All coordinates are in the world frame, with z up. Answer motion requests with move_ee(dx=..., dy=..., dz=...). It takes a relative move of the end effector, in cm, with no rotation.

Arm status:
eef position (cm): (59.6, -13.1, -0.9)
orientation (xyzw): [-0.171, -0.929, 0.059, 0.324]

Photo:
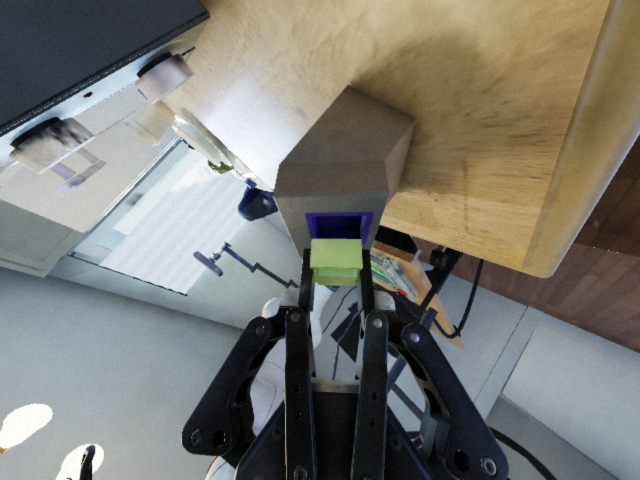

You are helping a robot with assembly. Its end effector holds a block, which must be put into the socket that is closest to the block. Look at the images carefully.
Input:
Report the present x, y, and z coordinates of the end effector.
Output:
(59.6, -13.1, -0.9)
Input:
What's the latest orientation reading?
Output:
[-0.171, -0.929, 0.059, 0.324]
